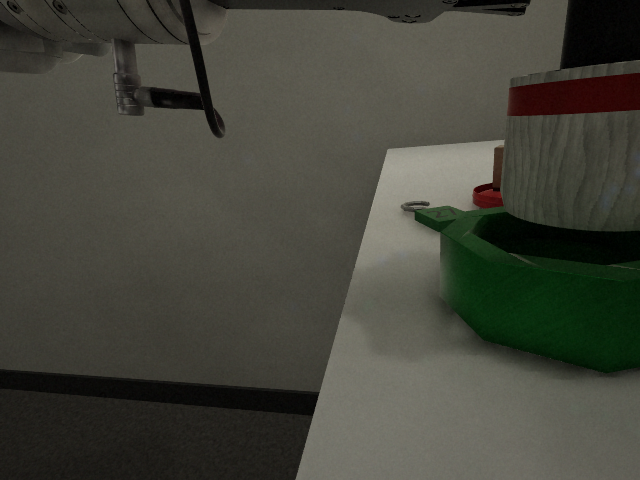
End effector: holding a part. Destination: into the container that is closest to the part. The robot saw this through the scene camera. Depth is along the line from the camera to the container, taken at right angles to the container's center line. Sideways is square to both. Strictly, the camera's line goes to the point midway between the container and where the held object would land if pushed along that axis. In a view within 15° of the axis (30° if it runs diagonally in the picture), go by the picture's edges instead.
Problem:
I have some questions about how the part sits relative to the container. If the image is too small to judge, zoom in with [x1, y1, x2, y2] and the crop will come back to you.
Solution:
[280, 0, 640, 360]
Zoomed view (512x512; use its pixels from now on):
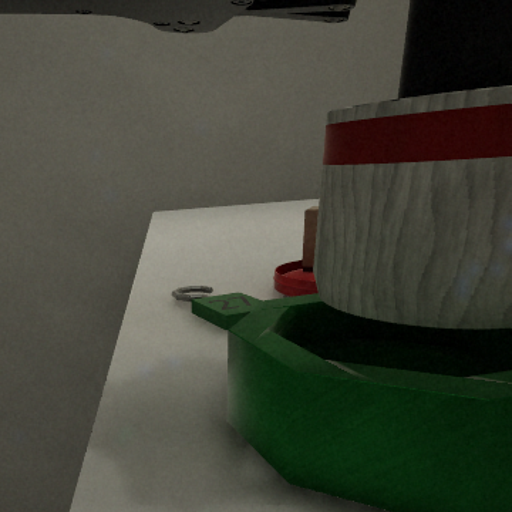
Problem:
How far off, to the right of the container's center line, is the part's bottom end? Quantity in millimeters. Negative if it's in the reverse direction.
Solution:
4.0
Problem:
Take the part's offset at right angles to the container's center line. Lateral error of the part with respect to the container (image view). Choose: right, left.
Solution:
Right
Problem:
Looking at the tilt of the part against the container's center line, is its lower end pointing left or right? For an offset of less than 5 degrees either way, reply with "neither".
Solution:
neither
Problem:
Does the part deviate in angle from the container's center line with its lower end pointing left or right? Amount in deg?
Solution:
Left, 1 degree
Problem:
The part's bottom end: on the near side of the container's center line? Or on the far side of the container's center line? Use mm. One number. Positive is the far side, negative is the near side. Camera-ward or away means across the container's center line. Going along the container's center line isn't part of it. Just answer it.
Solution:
7.5
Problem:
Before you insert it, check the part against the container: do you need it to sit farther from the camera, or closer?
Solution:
Closer
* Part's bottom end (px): (427, 299)
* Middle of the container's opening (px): (403, 327)
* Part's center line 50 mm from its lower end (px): (463, 77)
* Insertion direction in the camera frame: [0.10, 0.94, 0.32]
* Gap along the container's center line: 5.5 mm
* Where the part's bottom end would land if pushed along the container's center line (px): (424, 320)
